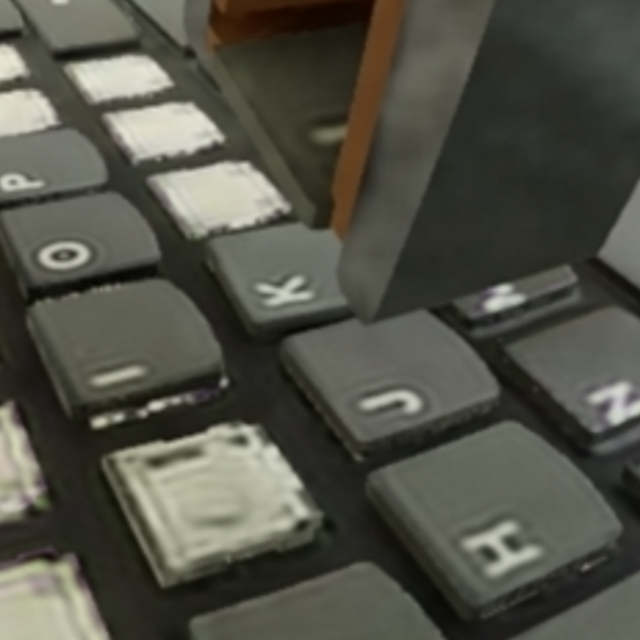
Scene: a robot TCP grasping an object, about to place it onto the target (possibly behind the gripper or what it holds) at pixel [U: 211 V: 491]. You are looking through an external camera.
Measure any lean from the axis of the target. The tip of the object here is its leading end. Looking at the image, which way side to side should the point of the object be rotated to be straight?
Right
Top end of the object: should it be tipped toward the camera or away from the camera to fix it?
away
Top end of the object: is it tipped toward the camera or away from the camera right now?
toward
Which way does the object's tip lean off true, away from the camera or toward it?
Away
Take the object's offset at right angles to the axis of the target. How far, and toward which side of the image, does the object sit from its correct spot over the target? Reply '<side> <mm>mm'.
right 9mm
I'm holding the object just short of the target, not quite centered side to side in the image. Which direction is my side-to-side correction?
Leftward.
